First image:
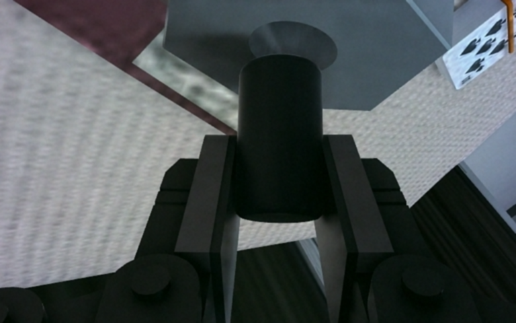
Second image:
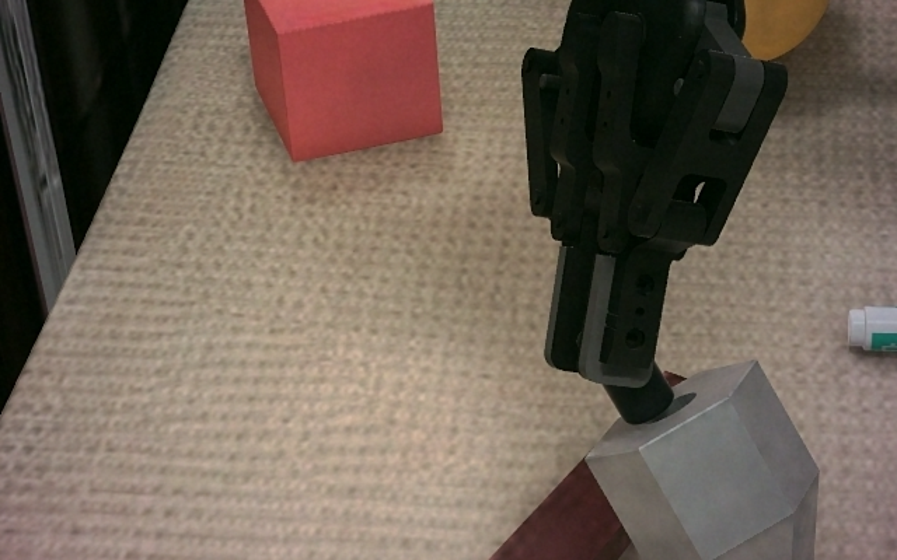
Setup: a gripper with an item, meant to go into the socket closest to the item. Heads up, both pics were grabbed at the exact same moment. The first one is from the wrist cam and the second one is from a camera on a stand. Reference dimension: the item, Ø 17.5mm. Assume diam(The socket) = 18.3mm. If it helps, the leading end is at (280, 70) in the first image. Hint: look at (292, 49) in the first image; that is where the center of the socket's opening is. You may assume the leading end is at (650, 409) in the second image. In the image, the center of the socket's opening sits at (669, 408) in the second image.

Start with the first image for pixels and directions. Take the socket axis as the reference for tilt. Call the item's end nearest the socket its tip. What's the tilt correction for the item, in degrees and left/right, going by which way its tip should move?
9.2° right
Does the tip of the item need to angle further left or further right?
Further right
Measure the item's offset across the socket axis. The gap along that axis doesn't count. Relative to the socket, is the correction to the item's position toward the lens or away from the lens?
Toward the lens
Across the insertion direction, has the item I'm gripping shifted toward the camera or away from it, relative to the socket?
It has shifted away from the camera.
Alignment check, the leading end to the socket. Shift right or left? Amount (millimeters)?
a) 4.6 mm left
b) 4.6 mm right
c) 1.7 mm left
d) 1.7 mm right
d
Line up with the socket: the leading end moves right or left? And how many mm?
1.7 mm right
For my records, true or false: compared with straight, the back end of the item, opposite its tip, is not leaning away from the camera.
False
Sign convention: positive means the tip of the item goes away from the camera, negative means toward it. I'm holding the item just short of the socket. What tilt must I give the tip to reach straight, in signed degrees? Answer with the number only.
4.1
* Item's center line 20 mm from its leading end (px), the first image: (279, 161)
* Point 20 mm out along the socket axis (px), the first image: (276, 138)
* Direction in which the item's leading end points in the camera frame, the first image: [0.02, -0.97, 0.26]
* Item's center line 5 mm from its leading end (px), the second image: (642, 396)
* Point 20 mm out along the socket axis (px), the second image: (637, 352)
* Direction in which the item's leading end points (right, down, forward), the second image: [0.51, 0.81, 0.27]
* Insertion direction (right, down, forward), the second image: [0.50, 0.86, 0.11]
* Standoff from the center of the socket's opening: 2.4 mm
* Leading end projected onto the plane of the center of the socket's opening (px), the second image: (654, 416)
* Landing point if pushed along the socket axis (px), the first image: (282, 61)
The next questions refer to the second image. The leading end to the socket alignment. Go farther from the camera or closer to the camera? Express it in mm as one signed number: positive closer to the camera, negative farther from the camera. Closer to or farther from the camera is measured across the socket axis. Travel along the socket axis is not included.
0.3
